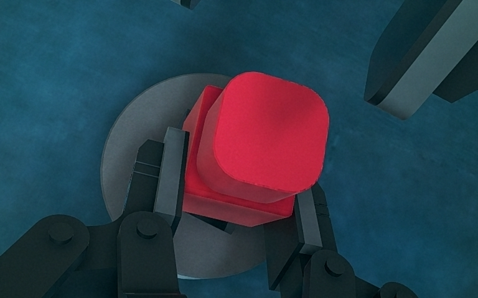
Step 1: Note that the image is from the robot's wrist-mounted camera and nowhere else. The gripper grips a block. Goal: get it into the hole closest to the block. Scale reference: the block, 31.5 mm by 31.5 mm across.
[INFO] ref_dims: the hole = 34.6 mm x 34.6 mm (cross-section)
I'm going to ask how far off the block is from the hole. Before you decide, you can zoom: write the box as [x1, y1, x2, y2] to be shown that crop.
[80, 28, 350, 298]
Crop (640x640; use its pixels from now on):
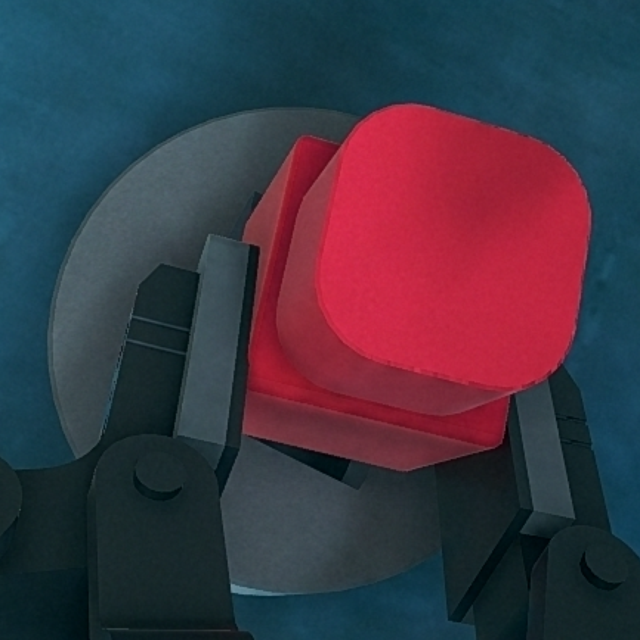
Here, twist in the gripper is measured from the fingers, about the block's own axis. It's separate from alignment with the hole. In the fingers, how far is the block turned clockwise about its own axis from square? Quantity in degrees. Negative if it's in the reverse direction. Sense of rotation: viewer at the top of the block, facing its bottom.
0.9
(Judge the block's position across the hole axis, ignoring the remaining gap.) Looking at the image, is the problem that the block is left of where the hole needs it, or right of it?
It's right of it.
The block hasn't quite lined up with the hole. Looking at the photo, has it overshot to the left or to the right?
It has overshot to the right.
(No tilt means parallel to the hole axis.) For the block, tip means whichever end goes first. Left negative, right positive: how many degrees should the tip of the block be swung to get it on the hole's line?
5.3°
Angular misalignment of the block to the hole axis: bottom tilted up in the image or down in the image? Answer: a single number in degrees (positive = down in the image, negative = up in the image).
-1.4
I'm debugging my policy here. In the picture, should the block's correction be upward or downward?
Upward
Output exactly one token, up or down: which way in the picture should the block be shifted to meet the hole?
up
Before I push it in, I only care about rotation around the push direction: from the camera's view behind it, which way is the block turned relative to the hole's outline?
Counterclockwise
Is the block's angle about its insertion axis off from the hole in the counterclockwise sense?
Yes.
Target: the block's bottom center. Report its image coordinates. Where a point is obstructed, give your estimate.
(328, 344)
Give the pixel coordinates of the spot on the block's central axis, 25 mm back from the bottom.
(373, 309)
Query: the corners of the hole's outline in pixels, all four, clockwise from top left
(253, 190), (452, 290), (359, 491), (147, 386)
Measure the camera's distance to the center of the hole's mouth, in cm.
18.3 cm
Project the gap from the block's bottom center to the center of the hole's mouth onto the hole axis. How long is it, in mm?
Unclear when looking along the axis: about 0 to 12 mm. A side view would settle it.
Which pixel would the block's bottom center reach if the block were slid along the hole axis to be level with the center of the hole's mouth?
(322, 352)
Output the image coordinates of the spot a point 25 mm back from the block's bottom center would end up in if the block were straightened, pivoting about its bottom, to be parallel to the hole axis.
(355, 304)
